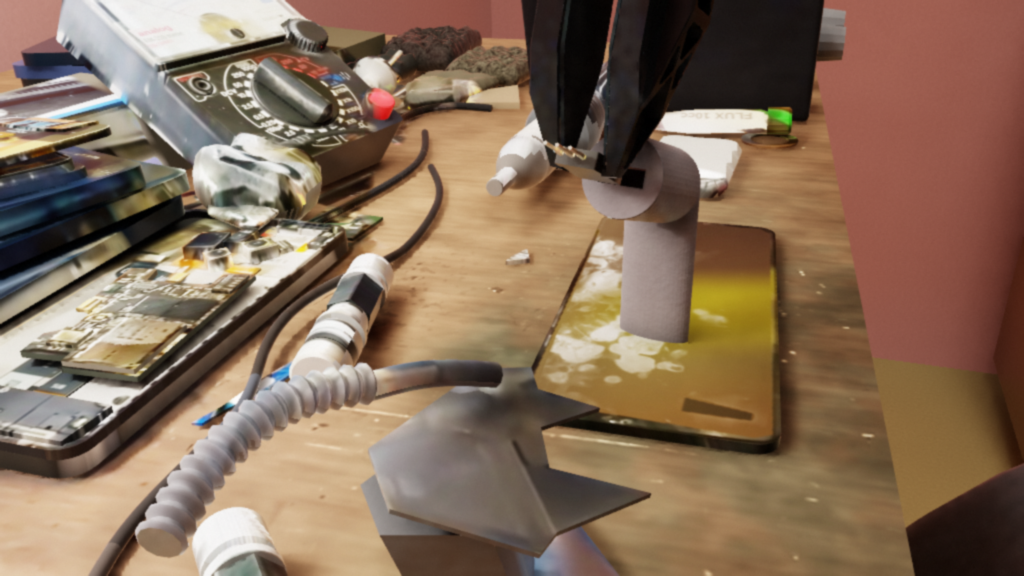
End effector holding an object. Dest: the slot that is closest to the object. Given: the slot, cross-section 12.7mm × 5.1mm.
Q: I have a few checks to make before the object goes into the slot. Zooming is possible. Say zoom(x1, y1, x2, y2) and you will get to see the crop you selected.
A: zoom(510, 90, 670, 250)
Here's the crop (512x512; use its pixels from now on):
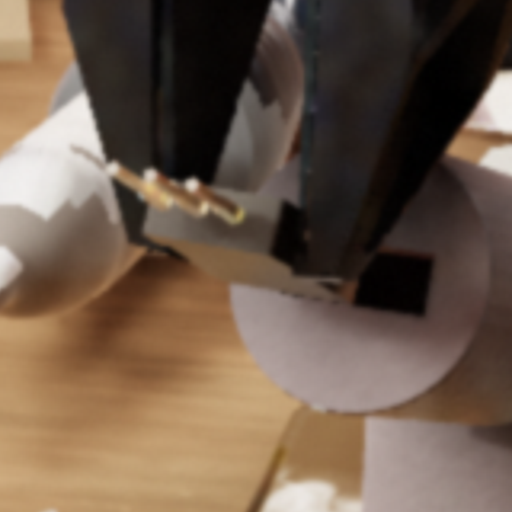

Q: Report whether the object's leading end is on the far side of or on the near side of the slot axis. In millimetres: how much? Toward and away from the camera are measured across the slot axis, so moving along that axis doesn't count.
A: 3.5 mm to the far side

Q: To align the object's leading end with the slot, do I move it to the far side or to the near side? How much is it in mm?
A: 3.5 mm to the near side

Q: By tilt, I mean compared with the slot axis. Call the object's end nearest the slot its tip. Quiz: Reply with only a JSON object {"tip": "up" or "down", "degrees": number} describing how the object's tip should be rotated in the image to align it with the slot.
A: {"tip": "up", "degrees": 9}

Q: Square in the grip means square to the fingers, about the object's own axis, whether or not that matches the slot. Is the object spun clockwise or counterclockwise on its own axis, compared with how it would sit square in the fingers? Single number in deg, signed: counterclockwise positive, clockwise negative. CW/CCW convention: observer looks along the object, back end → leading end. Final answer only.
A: -1

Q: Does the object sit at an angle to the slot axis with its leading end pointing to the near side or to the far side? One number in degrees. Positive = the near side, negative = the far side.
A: 0

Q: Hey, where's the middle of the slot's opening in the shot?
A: (356, 274)

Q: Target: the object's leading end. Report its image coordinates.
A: (293, 266)

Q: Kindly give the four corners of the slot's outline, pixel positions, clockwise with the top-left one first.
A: (290, 233), (435, 254), (424, 316), (280, 294)

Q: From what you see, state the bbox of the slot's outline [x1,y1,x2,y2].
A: [280, 233, 435, 316]

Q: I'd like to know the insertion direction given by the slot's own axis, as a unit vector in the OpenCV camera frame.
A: [0.45, -0.04, 0.89]

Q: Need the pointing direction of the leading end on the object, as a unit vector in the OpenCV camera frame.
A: [0.41, 0.10, 0.90]

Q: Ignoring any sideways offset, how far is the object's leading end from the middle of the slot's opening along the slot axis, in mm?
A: 5.1 mm

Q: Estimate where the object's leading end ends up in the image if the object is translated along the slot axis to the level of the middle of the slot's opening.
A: (315, 271)

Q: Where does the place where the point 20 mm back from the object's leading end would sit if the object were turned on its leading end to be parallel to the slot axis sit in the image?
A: (195, 247)
